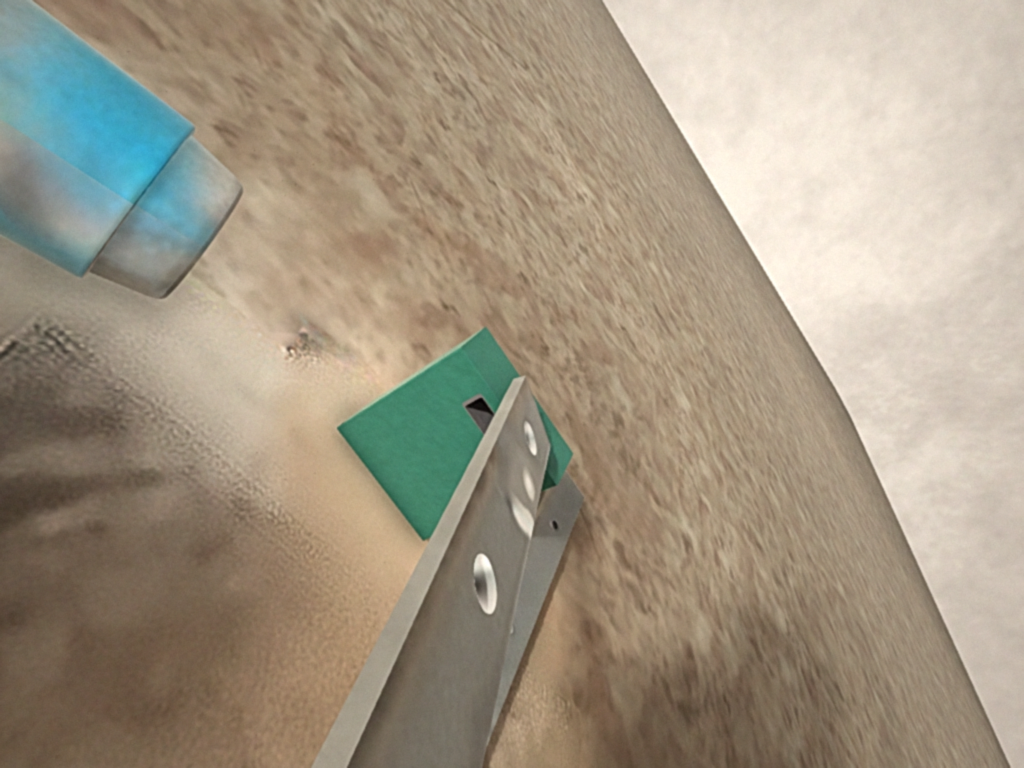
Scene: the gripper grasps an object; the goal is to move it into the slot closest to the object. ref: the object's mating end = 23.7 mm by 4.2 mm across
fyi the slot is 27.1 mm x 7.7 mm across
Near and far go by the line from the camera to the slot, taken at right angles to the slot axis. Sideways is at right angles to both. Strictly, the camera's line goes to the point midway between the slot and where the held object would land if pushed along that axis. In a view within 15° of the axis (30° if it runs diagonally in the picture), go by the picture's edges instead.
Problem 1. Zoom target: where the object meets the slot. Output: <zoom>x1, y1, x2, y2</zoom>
<zoom>280, 220, 710, 650</zoom>
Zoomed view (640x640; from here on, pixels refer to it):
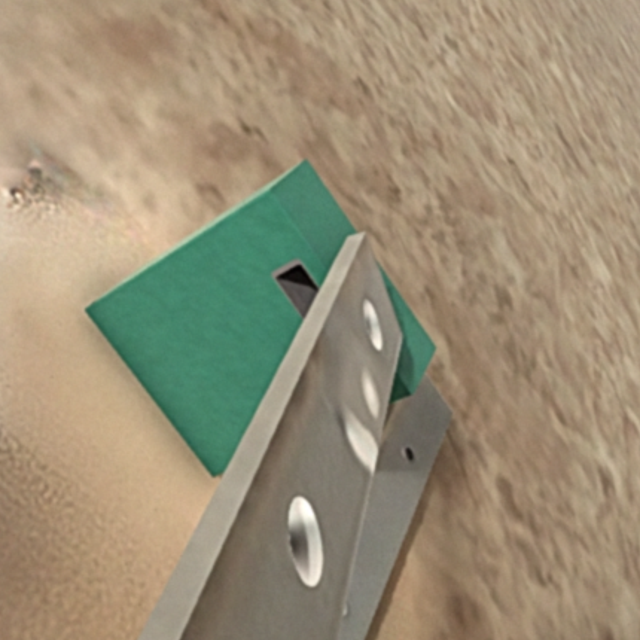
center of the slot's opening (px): (323, 320)
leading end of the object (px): (375, 287)
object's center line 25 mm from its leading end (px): (358, 336)
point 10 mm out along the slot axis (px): (305, 344)
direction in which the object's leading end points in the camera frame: [0.15, -0.29, 0.94]
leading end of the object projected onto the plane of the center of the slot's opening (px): (379, 281)
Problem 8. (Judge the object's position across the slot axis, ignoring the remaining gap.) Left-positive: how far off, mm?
-5 mm
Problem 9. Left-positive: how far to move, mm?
5 mm
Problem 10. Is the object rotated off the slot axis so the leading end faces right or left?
left
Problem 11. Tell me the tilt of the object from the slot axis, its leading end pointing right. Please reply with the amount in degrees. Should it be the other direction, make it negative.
-5
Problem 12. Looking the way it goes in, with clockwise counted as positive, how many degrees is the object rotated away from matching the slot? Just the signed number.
+15
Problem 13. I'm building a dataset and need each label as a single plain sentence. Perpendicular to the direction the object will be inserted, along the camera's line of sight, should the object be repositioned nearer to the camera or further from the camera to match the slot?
It should be repositioned further from the camera.
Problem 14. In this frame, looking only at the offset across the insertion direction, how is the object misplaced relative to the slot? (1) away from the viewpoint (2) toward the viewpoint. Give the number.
2
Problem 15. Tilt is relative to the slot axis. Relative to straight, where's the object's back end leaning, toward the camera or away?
It's leaning toward the camera.
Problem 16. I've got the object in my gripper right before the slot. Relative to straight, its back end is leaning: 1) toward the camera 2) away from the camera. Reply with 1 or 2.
1
